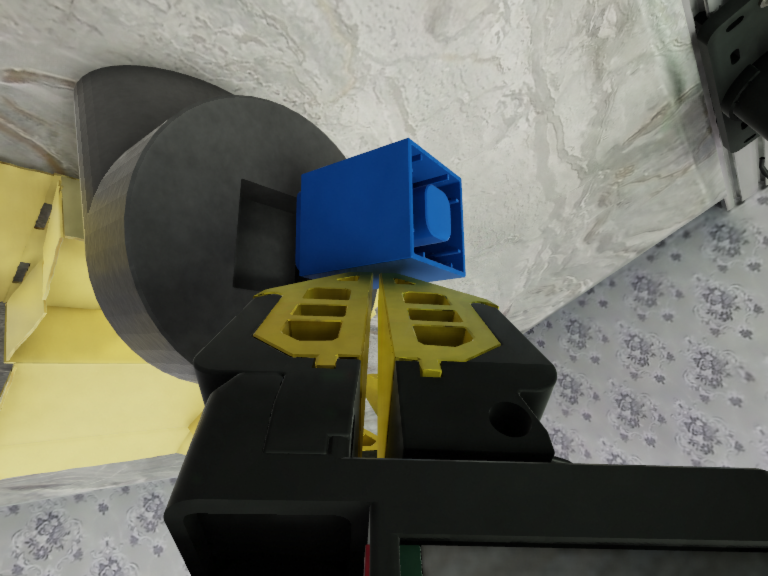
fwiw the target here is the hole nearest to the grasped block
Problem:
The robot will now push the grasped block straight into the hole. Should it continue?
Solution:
Not yet. Tilt the grasped block's back end 7.3 degrees towards the camera, pivoting on its leading end. Move the grasped block 2.3 mm towards the camera. Then guide it straight in.

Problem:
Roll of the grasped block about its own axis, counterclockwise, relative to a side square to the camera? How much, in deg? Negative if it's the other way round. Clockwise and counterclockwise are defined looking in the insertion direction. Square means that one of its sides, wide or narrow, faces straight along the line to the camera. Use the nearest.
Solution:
-21.2

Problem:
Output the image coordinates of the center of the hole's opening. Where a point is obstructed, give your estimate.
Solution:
(283, 243)

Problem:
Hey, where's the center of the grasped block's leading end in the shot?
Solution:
(324, 238)

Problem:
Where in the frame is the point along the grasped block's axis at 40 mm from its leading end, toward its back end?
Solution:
(430, 214)

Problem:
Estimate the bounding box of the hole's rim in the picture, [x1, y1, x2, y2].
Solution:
[232, 178, 325, 300]

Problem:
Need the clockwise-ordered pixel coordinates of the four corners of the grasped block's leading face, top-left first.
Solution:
(296, 188), (349, 211), (349, 283), (294, 271)

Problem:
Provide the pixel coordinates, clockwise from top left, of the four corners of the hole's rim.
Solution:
(241, 178), (325, 207), (320, 300), (232, 287)

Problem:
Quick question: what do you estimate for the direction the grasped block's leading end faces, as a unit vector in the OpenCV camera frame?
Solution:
[-0.82, 0.11, 0.56]

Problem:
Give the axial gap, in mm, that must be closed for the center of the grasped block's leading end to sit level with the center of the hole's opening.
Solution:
18.7 mm

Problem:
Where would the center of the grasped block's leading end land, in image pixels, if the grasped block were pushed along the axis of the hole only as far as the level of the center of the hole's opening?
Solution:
(289, 246)

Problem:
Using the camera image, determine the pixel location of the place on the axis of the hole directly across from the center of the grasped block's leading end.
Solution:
(317, 234)

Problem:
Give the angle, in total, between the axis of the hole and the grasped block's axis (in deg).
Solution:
7.3 degrees
